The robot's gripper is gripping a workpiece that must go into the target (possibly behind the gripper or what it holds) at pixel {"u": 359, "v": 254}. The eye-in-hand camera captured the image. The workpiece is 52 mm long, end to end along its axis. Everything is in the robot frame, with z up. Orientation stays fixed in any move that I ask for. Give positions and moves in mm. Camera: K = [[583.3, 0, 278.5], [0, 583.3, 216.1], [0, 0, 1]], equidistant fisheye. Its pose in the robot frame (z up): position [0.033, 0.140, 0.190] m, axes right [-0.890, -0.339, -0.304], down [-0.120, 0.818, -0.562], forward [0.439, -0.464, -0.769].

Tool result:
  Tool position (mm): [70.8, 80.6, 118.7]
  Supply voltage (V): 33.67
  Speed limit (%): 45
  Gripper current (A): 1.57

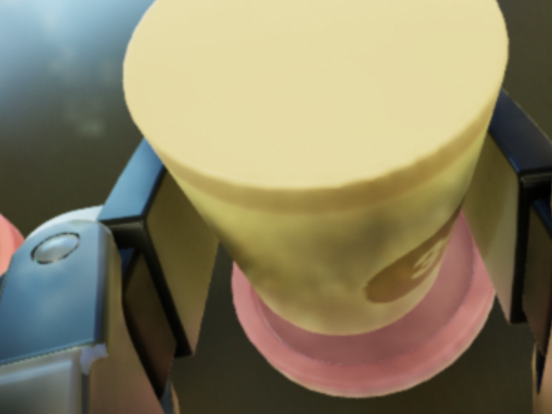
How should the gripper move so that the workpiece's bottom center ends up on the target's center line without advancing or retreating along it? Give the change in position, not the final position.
[-1.6, -1.1, 0.0]
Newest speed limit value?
45%
